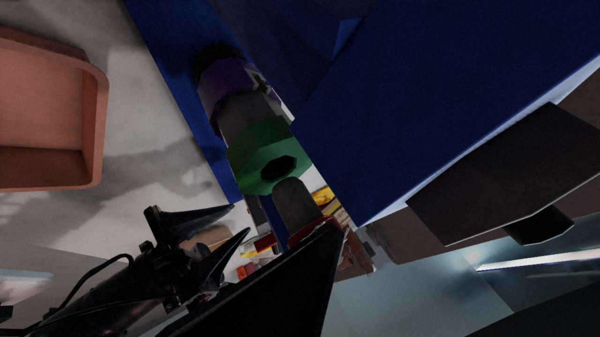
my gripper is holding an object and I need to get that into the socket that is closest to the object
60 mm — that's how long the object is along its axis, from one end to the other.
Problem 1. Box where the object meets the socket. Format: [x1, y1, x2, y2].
[240, 120, 380, 260]
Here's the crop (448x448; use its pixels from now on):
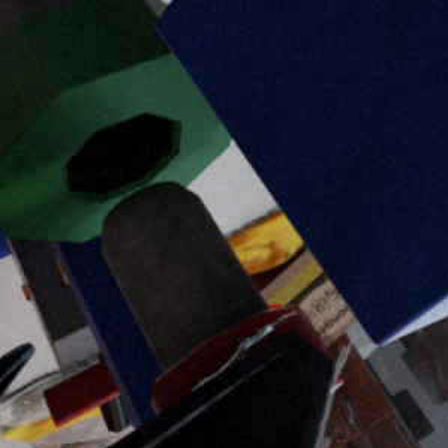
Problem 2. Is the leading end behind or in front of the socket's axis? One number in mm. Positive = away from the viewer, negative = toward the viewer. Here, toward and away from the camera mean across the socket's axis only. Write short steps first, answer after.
Leading end at (142, 209), socket at (123, 158)
Gap along the axis ≈ 12.7 mm
Pushed straight in, it lands at (119, 167)
Its miss has a component of 5.0 px away from the viewer
Scale that way ≈ 2.14 px/mm
Offset = 5.0 / 2.14 = 2.3 mm
Final answer: 2.3
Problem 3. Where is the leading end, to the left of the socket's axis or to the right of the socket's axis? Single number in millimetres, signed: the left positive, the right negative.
2.0
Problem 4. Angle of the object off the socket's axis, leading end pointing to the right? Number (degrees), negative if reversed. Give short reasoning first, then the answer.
Leading end at (142, 209)
30 mm back along its center line: (208, 325)
If it were straight, that would be at (207, 324)
The difference has a component of 0.6 px to the right
At about 4.9 px/mm, that's 0.6 / 4.9 = 0.1 mm
Its rear end leans asin(0.1 / 30) = 0° that way
Final answer: 0
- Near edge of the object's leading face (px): (131, 190)
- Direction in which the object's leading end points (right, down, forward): [-0.48, -0.75, 0.45]
